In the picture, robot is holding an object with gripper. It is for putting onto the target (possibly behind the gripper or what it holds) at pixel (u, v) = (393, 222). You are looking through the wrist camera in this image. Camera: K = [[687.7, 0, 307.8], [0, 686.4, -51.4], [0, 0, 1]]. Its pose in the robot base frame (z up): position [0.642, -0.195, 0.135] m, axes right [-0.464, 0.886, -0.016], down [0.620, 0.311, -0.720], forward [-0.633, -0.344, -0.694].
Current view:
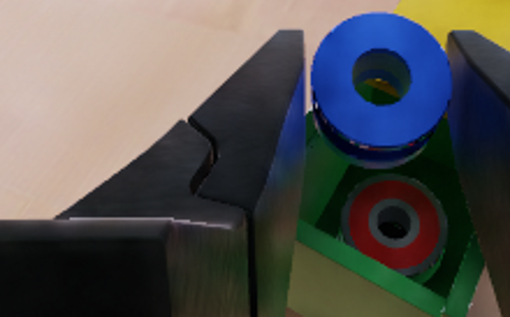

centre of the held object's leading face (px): (374,104)
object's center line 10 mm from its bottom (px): (379,85)
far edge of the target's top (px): (399,173)
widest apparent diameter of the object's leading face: 128 px
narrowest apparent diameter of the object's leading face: 122 px
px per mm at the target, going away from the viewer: 5.5
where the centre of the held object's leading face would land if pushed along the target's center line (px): (367,182)
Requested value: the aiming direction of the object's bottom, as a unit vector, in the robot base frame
[-0.26, -0.13, -0.96]
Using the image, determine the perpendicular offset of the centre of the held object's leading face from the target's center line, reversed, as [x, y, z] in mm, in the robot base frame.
[4.7, 7.2, 0.0]
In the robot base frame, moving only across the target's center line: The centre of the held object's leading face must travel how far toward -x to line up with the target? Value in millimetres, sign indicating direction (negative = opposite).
-4.7
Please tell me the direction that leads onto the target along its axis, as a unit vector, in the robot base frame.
[0.00, 0.00, -1.00]
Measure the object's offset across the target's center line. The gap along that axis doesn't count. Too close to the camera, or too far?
Too far.
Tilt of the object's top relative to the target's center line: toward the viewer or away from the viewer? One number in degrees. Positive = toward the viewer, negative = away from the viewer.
17
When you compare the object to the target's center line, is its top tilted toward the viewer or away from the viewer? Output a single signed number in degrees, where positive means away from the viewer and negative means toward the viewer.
-17
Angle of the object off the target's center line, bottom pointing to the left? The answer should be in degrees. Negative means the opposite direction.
3
